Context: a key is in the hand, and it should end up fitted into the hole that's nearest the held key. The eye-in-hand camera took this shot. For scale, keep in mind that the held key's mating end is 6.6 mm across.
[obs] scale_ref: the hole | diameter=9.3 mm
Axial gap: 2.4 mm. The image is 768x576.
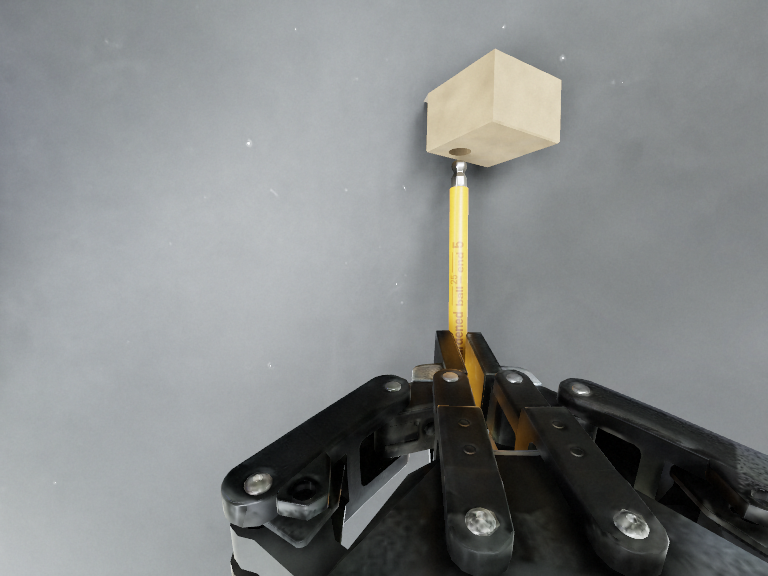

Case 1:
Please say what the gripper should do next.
Move the key 4.8 mm toward the camera. Then slide it straight in.
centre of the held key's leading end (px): (459, 161)
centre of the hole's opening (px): (459, 151)
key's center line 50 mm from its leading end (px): (458, 279)
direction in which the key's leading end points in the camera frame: [0.01, -1.00, 0.02]
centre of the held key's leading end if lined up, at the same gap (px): (459, 157)
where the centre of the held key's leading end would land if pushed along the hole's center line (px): (459, 155)
